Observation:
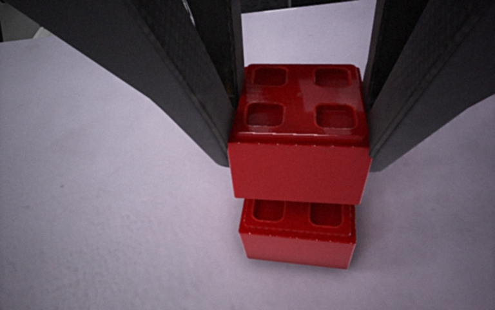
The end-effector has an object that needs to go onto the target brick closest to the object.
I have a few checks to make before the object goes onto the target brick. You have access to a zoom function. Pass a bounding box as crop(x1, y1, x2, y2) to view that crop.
crop(180, 60, 410, 290)
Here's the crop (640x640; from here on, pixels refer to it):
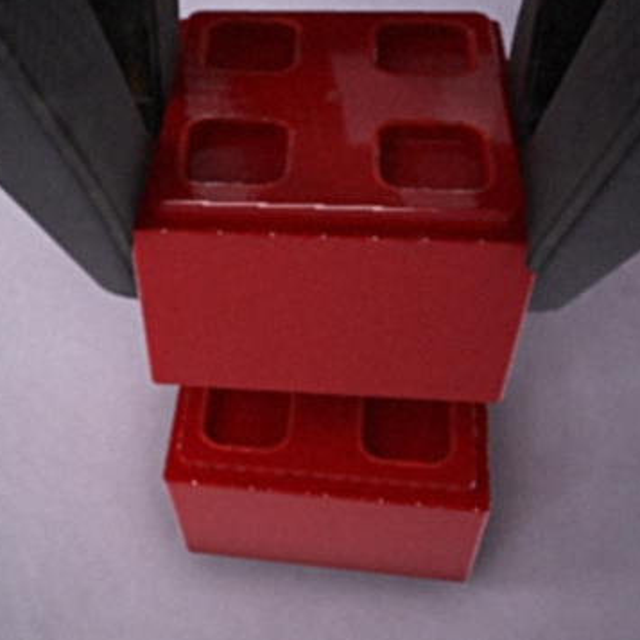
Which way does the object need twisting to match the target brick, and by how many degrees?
Clockwise, 3°
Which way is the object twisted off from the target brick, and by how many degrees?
Counterclockwise, 3°
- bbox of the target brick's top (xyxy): [172, 231, 478, 490]
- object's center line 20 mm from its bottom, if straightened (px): [323, 126]
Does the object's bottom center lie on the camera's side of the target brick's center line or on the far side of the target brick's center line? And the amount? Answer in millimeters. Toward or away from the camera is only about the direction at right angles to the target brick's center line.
far side, 5 mm
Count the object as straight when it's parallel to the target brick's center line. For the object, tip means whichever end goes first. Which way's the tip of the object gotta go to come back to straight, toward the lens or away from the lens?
Away
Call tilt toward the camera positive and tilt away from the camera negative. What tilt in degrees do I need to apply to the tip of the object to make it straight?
-8°
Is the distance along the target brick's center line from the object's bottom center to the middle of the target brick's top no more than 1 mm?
no
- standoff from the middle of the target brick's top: 7 mm
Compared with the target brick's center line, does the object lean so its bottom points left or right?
left
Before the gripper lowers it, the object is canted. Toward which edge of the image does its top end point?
Right
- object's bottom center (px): [325, 270]
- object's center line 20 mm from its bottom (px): [333, 104]
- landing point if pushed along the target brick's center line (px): [325, 308]
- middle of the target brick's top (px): [331, 346]
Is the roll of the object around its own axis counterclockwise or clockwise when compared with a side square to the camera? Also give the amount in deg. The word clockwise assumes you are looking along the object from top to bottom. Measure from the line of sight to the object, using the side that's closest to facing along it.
counterclockwise, 1 degree
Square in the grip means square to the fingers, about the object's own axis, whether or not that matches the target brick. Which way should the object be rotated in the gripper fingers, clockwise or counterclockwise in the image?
Clockwise
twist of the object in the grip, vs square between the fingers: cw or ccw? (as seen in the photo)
ccw
